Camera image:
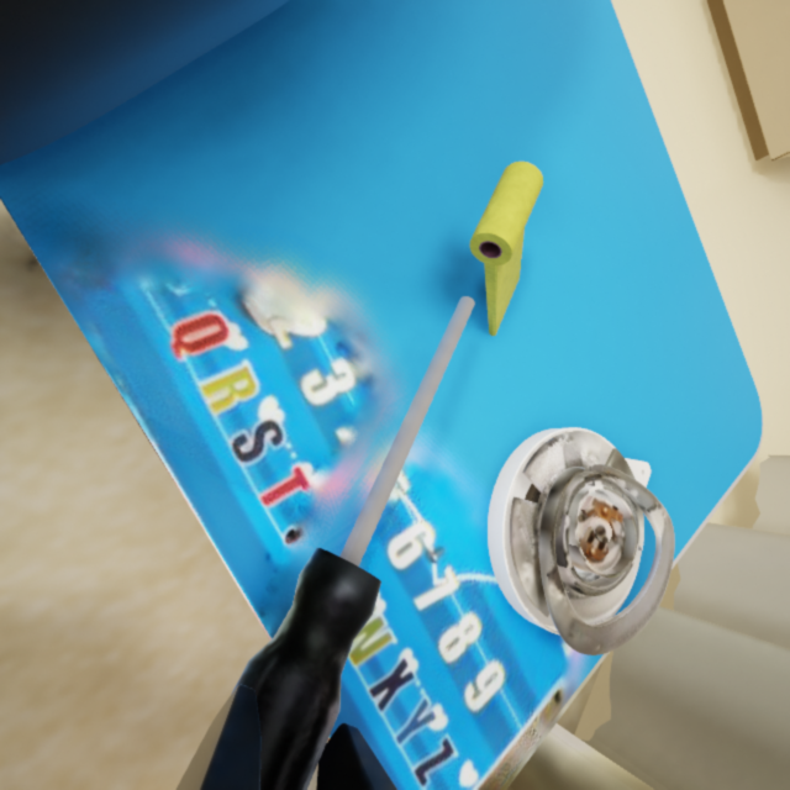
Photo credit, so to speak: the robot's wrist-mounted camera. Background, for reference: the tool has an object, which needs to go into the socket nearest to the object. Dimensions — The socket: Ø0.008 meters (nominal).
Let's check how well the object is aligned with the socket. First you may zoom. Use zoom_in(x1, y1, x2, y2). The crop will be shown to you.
zoom_in(340, 180, 550, 390)
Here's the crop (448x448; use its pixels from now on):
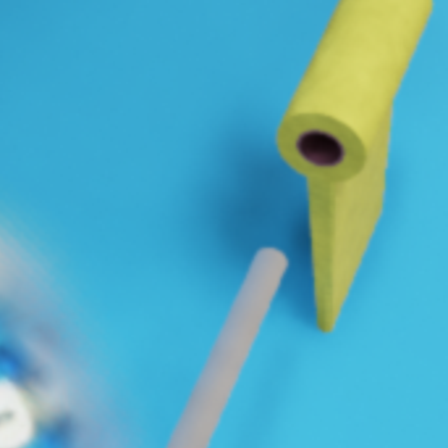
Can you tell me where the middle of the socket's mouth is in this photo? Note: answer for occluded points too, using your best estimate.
[320, 148]
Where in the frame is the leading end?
[272, 258]
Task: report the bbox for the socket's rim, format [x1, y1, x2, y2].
[299, 132, 341, 164]
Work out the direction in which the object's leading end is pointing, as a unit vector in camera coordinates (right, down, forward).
[0.39, -0.80, 0.46]
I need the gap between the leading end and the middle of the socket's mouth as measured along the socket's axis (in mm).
22.3 mm
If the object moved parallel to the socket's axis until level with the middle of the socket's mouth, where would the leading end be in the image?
[313, 167]
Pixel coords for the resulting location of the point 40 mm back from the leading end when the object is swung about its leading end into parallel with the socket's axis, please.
[188, 442]
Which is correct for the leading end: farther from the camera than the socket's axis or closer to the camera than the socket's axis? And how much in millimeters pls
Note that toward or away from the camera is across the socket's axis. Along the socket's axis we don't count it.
farther, 5.5 mm
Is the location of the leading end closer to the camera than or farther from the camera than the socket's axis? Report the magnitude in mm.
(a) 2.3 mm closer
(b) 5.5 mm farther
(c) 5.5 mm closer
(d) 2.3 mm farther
b
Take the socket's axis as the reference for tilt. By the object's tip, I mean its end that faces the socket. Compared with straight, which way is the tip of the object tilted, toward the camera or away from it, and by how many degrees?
Away from the camera, 9°
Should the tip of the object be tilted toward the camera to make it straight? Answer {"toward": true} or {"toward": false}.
{"toward": true}
